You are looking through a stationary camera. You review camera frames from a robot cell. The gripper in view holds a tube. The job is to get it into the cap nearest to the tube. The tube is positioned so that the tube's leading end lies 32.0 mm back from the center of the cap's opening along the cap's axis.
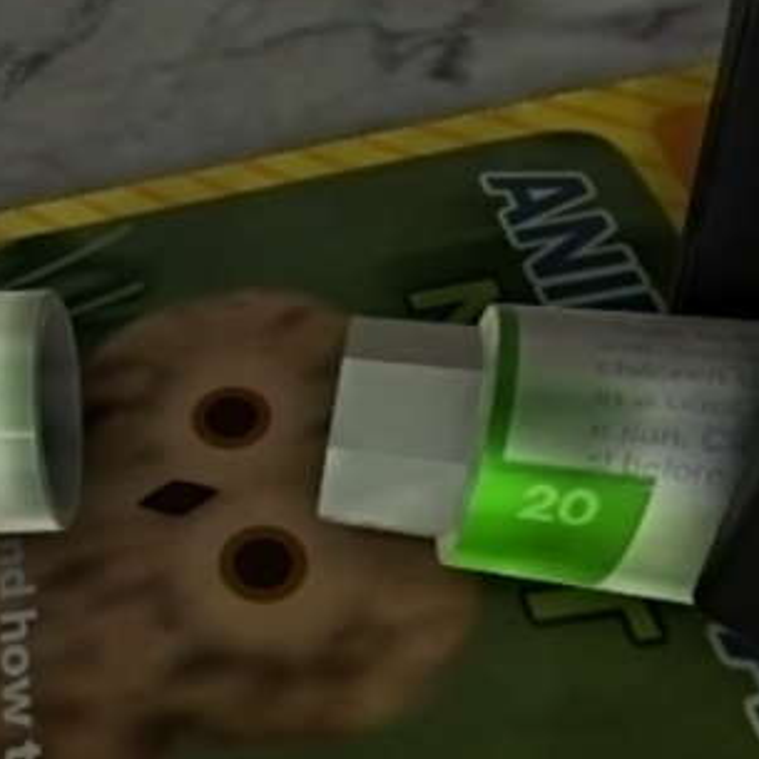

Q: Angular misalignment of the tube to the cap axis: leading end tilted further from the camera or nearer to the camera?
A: Further
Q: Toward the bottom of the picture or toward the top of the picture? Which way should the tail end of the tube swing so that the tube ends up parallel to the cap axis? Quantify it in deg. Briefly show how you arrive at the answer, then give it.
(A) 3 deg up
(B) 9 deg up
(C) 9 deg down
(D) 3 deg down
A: Leading end at (333, 422)
30 mm back along its center line: (628, 456)
If it were straight, that would be at (613, 413)
The difference has a component of 42.3 px toward the bottom of the picture
At about 9.36 px/mm, that's 42.3 / 9.36 = 4.5 mm
Its tail end leans asin(4.5 / 30) = 9° that way, so its leading end points toward the top of the picture
So: B
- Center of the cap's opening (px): (62, 412)
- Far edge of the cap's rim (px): (80, 413)
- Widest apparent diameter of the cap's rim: 211 px
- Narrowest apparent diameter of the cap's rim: 40 px
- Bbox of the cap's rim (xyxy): [38, 304, 80, 516]
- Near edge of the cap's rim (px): (39, 411)
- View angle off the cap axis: 79 deg
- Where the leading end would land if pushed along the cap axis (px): (63, 431)
